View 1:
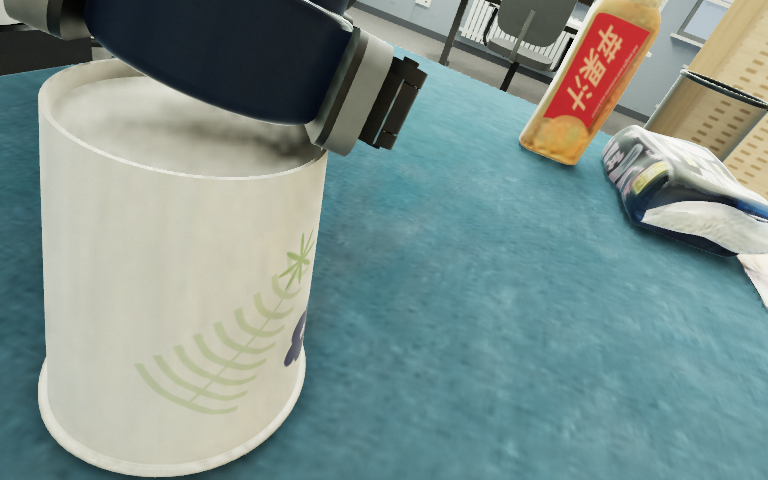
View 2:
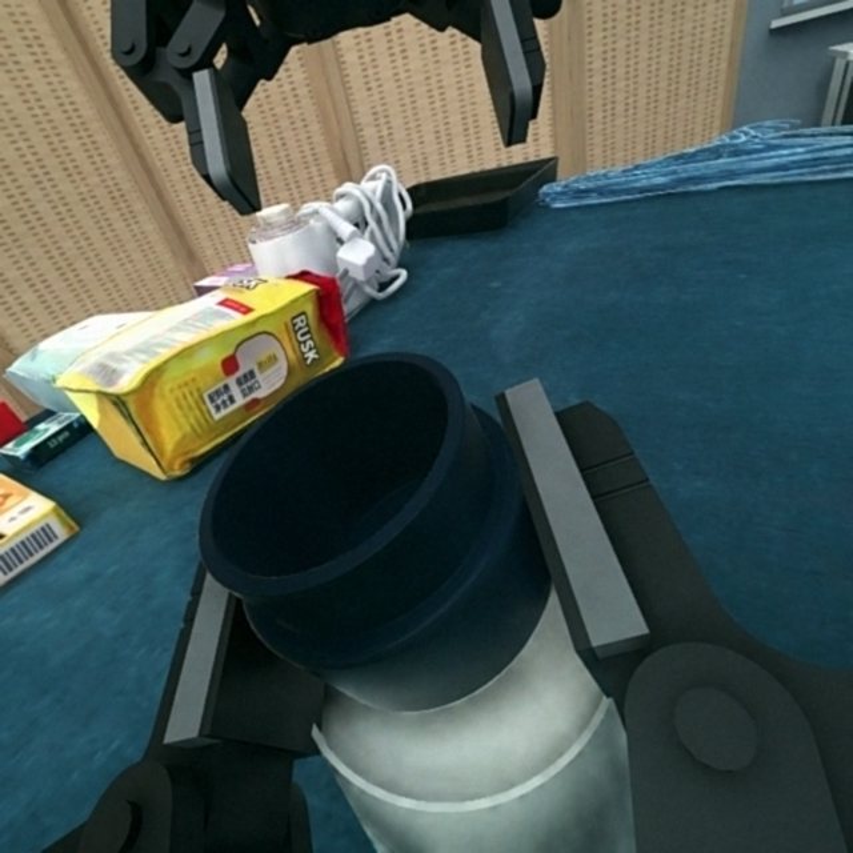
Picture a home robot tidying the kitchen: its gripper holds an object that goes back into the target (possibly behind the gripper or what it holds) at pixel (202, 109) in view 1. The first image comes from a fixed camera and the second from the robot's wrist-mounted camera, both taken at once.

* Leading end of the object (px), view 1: [211, 76]
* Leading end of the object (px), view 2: [428, 569]
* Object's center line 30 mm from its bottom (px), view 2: [328, 455]
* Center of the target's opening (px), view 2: [449, 611]

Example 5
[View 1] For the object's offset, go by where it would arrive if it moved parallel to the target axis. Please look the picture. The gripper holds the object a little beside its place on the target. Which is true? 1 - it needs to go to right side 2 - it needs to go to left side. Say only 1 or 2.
2

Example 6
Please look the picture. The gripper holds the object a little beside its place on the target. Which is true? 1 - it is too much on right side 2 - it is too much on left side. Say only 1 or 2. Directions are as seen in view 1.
1

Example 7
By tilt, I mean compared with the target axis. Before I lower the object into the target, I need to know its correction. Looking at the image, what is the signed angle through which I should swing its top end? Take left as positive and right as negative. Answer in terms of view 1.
13°

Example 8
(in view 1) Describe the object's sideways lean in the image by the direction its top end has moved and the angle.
Right, 13°
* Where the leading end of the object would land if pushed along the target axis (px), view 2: [438, 599]
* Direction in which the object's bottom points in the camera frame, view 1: [-0.46, 0.80, 0.38]
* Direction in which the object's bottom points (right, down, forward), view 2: [0.41, 0.66, 0.63]

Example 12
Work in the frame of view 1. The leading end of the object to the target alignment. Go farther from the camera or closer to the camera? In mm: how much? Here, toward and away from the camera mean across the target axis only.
Farther, 3 mm

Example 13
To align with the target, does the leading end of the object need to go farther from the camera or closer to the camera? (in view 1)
Farther
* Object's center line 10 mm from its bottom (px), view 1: [228, 24]

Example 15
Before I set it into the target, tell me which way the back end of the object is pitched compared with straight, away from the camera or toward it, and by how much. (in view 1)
Away from the camera by 6°

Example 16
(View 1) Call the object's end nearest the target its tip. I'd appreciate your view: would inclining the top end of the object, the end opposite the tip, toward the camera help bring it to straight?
Yes
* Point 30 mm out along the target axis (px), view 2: [405, 480]
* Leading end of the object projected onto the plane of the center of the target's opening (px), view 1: [209, 116]

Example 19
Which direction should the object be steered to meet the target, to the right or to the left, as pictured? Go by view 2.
It should be steered to the right.

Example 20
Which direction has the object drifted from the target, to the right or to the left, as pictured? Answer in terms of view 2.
It has drifted to the left.

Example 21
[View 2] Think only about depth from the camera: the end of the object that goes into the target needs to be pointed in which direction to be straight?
Toward the camera

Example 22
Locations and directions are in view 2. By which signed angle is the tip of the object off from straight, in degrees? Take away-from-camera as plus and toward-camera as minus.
+5°
